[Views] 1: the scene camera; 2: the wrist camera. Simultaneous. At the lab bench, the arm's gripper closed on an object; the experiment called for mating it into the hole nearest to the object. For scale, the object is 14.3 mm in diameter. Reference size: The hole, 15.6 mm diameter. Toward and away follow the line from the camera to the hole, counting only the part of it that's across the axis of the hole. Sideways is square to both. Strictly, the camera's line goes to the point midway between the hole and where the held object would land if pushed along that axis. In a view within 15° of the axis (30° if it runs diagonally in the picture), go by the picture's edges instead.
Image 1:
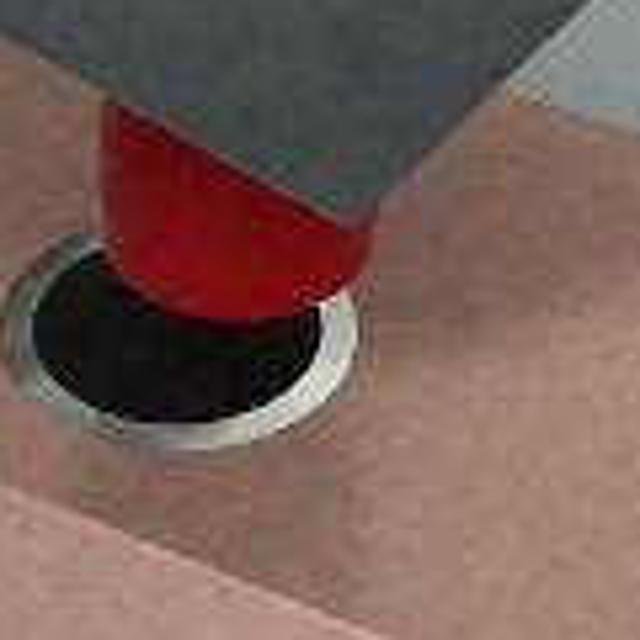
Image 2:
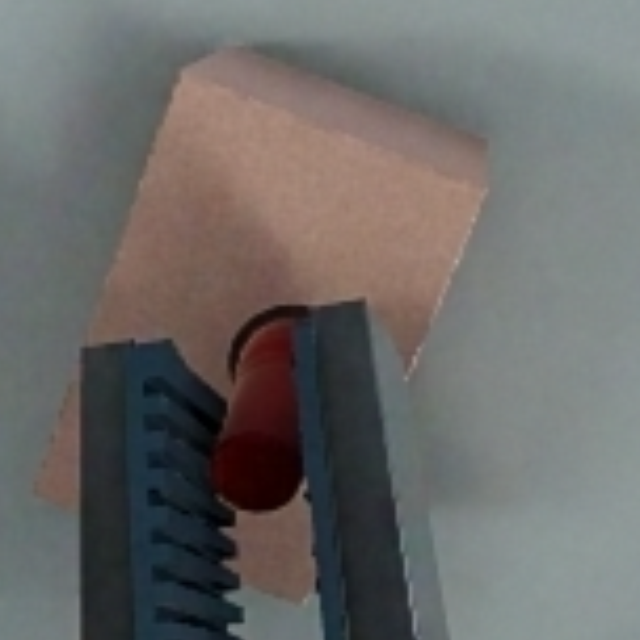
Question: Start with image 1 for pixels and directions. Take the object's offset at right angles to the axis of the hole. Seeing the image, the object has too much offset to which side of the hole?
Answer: The right

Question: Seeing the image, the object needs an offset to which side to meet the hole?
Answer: The left

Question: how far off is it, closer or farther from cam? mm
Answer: closer, 1.6 mm

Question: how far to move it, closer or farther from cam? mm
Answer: farther, 1.6 mm

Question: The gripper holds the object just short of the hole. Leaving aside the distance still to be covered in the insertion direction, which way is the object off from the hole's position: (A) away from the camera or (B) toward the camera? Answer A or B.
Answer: B
